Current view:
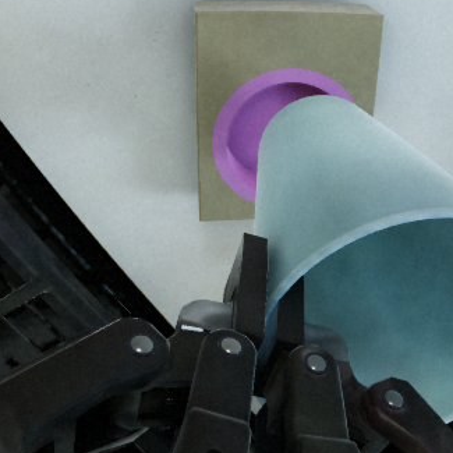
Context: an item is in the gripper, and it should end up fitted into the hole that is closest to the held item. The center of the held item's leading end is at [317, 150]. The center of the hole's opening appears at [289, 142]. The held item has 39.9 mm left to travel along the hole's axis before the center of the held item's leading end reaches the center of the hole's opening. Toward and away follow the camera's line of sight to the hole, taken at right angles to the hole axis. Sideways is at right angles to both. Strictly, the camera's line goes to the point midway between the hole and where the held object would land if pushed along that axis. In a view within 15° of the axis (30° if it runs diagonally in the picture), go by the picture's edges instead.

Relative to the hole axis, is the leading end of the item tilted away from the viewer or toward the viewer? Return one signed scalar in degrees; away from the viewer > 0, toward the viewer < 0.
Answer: 0
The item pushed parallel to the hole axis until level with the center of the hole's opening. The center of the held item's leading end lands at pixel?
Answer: [301, 119]
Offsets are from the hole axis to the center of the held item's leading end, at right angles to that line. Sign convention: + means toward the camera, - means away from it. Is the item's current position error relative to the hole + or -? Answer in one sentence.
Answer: The error is +.
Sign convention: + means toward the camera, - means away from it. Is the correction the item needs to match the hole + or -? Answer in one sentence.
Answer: The correction is -.
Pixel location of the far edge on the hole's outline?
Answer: [312, 190]
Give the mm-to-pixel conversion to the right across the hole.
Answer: 1.9
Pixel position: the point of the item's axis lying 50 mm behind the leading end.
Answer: [343, 204]
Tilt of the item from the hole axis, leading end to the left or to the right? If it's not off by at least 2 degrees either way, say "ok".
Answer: ok
